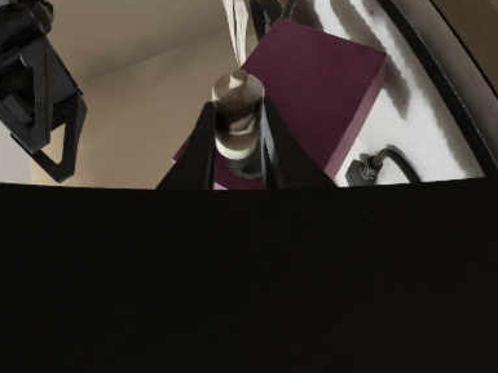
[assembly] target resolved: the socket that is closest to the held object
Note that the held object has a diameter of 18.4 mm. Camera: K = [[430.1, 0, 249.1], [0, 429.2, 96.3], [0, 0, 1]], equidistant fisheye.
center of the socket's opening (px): [252, 153]
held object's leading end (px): [235, 145]
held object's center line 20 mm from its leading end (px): [237, 111]
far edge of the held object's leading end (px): [230, 130]
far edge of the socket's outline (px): [245, 135]
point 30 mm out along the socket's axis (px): [238, 114]
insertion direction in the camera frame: [0.17, 0.58, 0.80]
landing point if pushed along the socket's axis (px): [239, 155]
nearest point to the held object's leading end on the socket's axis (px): [248, 143]
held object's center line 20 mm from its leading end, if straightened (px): [224, 118]
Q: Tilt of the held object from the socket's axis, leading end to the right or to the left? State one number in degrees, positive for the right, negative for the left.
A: -15
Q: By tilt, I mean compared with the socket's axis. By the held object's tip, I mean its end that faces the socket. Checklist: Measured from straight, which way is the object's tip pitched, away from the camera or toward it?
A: The tip is pitched 4° toward the camera.
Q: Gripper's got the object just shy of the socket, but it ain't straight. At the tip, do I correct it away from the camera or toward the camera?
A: Away
